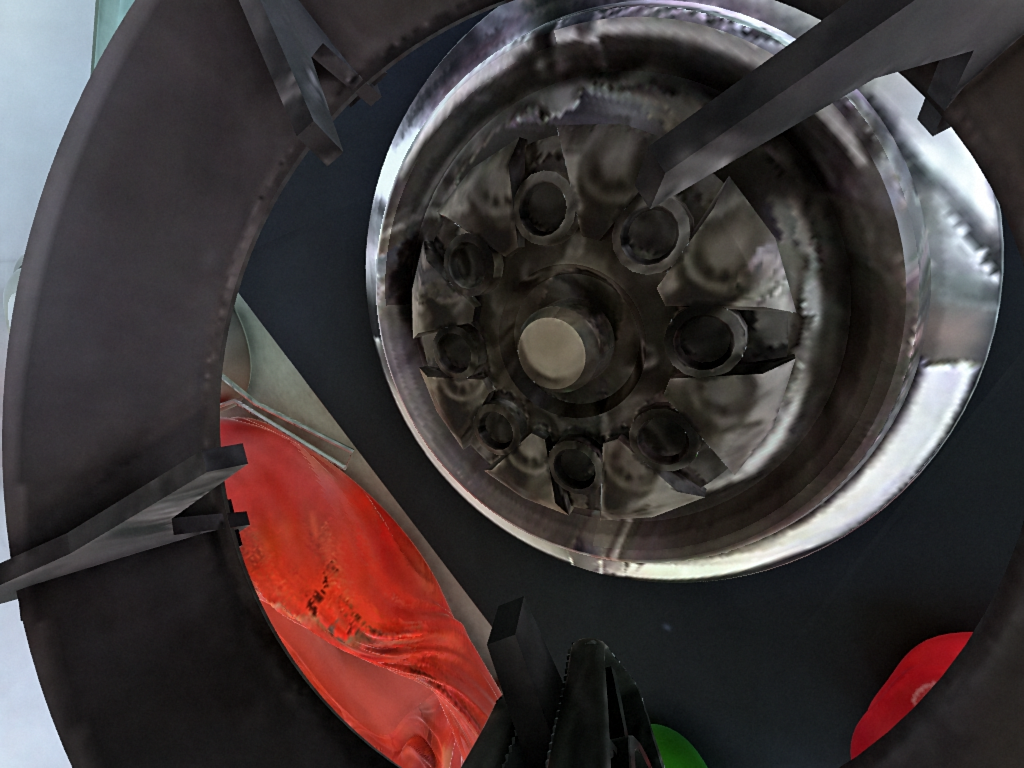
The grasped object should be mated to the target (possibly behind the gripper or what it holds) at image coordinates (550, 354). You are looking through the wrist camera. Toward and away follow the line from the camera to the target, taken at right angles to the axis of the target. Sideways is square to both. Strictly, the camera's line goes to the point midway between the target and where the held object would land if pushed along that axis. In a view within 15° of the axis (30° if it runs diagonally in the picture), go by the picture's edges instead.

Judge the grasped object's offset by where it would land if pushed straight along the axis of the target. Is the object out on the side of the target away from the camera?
No
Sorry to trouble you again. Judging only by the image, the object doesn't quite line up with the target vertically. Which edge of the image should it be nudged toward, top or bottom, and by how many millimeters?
Bottom, 2.1 mm
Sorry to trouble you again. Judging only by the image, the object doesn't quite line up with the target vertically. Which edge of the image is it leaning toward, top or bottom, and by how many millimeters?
Top, 2.1 mm
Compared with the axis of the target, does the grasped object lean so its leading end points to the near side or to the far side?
far side
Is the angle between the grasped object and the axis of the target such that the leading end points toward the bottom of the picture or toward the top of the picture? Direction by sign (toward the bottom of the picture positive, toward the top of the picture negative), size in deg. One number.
17.1
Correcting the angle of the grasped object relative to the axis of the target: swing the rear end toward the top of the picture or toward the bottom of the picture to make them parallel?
down
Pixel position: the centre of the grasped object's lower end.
(502, 374)
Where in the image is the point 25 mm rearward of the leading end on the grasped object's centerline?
(455, 360)
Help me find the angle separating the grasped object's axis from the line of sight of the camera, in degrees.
24.8
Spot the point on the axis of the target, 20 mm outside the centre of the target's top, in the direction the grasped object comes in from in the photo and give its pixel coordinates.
(524, 369)
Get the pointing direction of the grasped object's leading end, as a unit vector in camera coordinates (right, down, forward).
[0.38, 0.10, 0.92]
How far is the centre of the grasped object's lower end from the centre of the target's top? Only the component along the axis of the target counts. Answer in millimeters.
40.5 mm
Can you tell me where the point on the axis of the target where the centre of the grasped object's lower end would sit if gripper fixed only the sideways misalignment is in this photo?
(490, 389)
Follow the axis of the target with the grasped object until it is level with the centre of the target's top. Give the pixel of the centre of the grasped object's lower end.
(560, 341)
